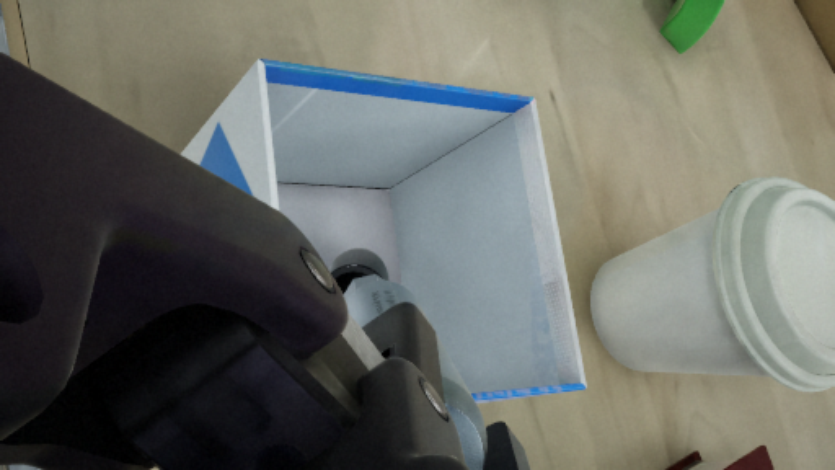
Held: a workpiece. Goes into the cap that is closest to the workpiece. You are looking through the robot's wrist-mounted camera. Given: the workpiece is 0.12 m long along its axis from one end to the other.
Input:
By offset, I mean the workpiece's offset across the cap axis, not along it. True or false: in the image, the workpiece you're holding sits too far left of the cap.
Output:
False

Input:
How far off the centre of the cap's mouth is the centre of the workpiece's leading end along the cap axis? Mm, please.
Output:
Hard to tell from nearly end-on: probably 13 to 39 mm. A side view would settle it.
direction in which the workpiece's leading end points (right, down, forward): [-0.11, -0.11, 0.99]
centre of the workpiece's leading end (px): [370, 302]
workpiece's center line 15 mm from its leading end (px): [372, 312]
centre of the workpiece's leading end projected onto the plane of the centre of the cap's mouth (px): [371, 286]
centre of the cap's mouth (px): [354, 299]

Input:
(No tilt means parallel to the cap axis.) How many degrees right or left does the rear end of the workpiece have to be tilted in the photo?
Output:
4° left.

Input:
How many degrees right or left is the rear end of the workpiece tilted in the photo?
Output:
4° right.

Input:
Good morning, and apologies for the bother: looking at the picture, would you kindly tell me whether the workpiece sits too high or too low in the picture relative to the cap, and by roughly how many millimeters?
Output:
Too high, by 4.1 mm
